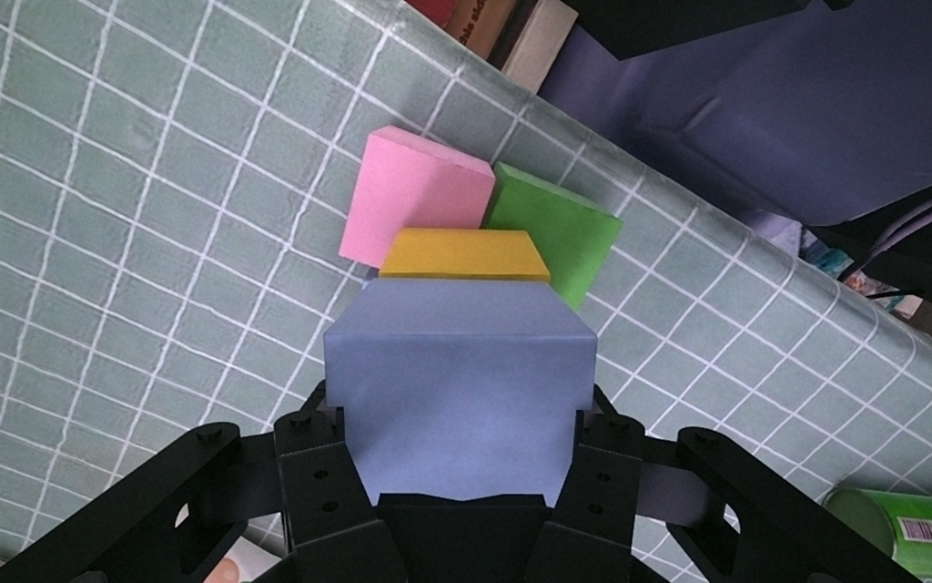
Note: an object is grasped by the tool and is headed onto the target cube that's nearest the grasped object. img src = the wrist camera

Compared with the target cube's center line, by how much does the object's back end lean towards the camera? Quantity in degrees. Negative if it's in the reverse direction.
9
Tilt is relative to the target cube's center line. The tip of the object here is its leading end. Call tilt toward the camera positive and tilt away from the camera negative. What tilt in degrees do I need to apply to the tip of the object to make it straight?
+9°
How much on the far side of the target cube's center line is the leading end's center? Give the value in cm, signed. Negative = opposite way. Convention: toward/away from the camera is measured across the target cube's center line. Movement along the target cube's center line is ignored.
0.01
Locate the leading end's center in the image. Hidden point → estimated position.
[459, 360]
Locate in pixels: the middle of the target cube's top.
[462, 350]
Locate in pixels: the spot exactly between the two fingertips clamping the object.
[459, 391]
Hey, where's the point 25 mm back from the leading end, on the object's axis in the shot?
[459, 386]
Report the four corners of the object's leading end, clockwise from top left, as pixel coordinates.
[373, 276], [547, 280], [537, 436], [376, 434]
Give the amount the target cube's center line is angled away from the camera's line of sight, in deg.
30
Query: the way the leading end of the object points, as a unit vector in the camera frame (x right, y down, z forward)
[-0.02, -0.23, 0.97]
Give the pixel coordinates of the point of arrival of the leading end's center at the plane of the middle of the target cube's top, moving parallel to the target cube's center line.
[458, 350]
